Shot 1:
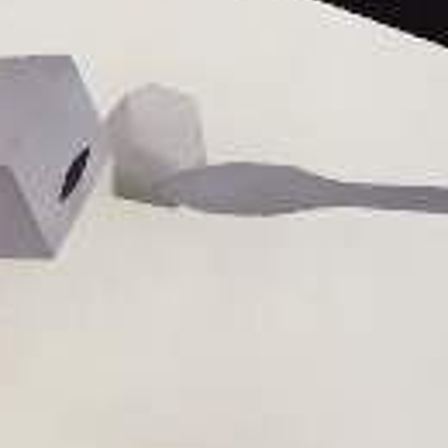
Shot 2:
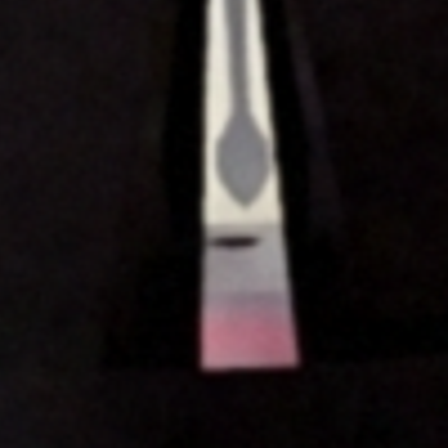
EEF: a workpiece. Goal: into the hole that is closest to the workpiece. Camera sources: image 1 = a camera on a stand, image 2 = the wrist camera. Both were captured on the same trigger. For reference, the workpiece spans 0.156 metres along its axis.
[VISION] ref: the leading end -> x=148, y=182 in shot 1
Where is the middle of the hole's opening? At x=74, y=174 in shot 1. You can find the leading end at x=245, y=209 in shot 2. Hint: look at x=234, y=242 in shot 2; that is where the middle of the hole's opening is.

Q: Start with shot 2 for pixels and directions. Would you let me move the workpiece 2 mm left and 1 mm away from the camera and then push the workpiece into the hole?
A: No. Tilt the workpiece's tail end 4 degrees towards the camera, pivoting on its leading end. Then make that move, and push it straight in.
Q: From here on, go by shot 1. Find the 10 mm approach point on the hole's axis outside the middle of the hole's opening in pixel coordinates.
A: x=161, y=173
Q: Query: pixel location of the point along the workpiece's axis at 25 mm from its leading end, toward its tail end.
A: x=387, y=198
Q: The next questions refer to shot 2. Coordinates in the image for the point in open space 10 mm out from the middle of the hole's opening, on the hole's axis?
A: x=230, y=204
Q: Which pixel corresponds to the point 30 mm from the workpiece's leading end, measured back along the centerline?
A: x=238, y=60
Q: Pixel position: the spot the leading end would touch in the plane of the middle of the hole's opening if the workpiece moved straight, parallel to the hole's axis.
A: x=248, y=245
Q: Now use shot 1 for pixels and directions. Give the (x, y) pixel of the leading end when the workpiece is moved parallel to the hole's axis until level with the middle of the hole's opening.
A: x=64, y=183
